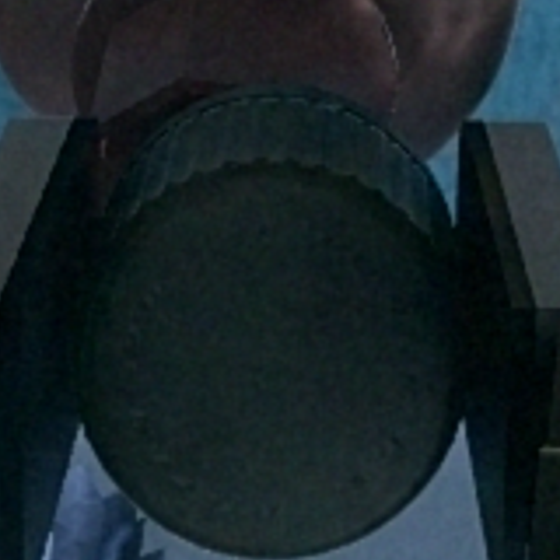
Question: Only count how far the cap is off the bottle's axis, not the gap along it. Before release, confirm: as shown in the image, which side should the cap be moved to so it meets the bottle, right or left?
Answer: Left
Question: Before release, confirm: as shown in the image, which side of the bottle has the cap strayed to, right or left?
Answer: Right
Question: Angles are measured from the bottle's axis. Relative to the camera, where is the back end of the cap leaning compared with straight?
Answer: Toward the camera
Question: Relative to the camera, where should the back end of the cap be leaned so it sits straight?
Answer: Away from the camera
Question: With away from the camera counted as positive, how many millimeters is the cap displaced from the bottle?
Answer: 1.9 mm
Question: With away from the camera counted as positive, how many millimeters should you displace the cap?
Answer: -1.9 mm
